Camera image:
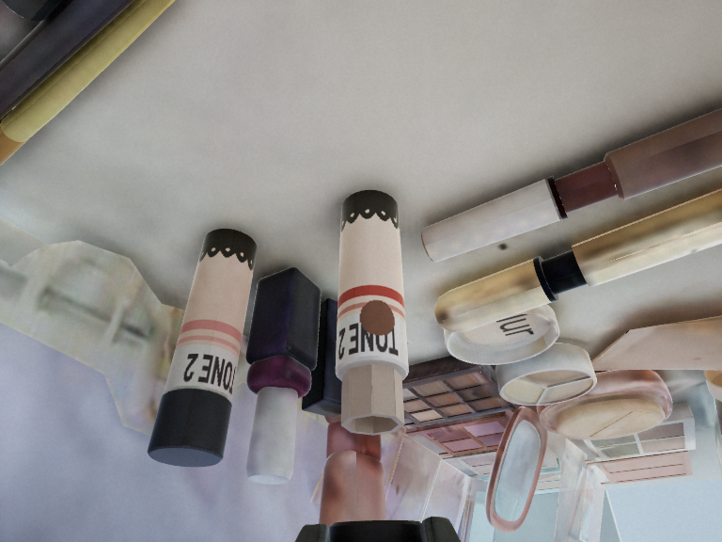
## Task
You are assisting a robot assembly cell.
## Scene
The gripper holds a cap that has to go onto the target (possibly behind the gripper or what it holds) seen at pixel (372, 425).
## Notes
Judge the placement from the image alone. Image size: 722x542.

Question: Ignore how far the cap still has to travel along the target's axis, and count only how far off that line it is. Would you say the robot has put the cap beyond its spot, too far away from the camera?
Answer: No
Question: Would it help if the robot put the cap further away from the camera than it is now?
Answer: Yes
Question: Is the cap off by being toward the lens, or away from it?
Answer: Toward the lens, 3 mm.
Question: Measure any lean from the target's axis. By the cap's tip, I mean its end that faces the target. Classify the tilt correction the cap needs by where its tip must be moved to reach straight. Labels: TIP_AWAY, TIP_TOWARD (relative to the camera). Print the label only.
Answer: TIP_AWAY
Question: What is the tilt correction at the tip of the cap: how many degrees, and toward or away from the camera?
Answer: 6° away from the camera
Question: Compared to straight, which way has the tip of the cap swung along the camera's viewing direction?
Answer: Toward the camera
